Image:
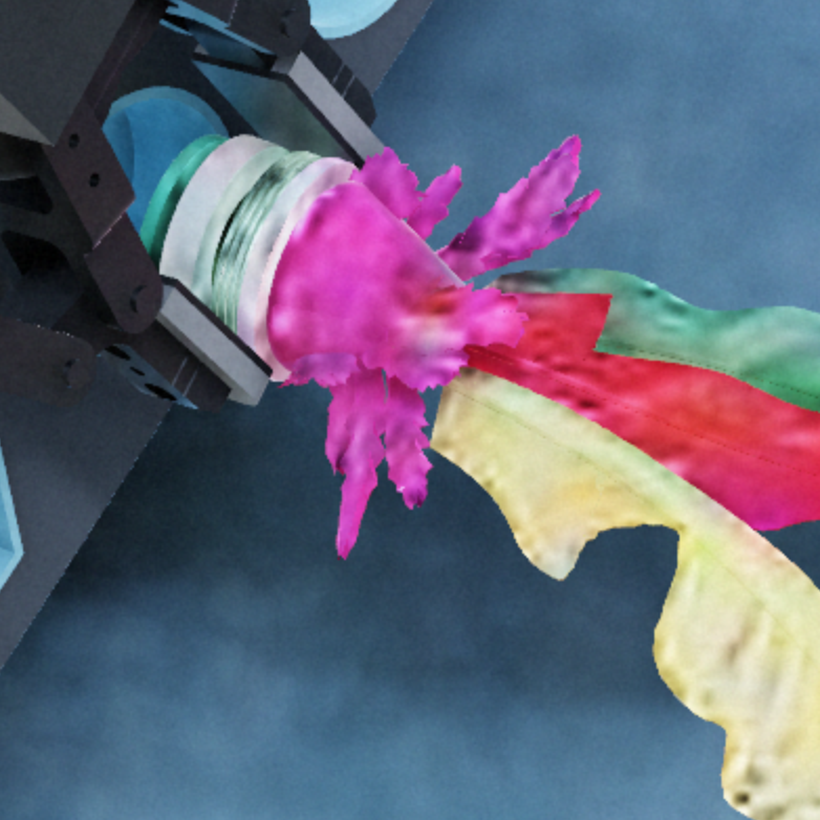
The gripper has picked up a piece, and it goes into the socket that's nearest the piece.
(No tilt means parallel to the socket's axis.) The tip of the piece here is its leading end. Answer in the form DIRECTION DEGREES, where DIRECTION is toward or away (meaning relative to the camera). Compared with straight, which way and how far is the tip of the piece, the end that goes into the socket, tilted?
toward 16
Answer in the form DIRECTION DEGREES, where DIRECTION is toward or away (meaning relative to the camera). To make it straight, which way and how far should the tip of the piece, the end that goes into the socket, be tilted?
away 16
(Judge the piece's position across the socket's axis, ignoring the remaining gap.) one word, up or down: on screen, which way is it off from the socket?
up
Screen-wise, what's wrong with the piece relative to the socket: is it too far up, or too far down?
It's too far up on the screen.
